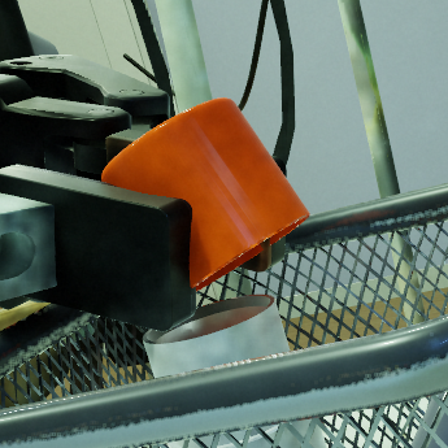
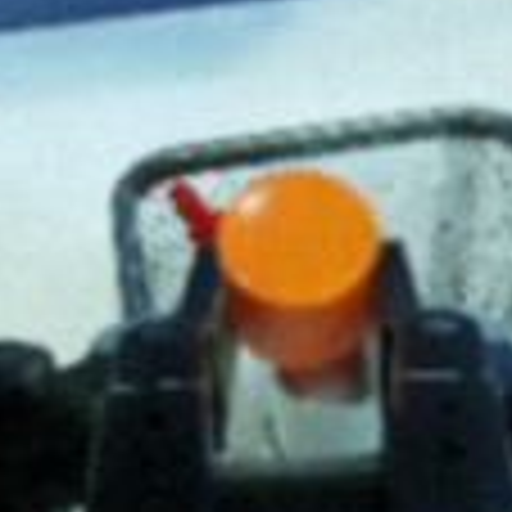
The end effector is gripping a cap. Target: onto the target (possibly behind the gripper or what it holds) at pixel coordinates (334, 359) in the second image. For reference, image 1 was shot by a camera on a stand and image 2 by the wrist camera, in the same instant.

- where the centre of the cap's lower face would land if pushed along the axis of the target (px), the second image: (302, 334)
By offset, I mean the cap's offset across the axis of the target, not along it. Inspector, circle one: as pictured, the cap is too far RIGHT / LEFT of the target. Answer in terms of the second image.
Left
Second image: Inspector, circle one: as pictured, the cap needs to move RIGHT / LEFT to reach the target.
Right
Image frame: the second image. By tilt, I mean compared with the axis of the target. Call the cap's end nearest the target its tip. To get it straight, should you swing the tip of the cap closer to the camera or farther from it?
closer
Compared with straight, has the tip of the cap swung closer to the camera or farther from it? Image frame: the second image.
farther
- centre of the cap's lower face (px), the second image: (301, 301)
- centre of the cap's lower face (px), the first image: (246, 256)
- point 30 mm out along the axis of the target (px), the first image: (158, 153)
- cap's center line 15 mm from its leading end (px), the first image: (198, 185)
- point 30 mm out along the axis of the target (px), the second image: (332, 234)
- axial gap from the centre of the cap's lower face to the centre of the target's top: 8.4 mm
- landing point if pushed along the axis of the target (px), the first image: (259, 301)
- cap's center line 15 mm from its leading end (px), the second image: (299, 263)
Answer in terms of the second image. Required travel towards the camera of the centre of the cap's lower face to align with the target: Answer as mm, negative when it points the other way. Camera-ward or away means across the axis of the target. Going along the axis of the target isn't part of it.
+7.0
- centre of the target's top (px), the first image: (209, 317)
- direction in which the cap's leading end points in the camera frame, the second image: [0.01, 0.52, 0.85]
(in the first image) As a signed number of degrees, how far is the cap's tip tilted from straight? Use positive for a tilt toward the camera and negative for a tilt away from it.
+13°
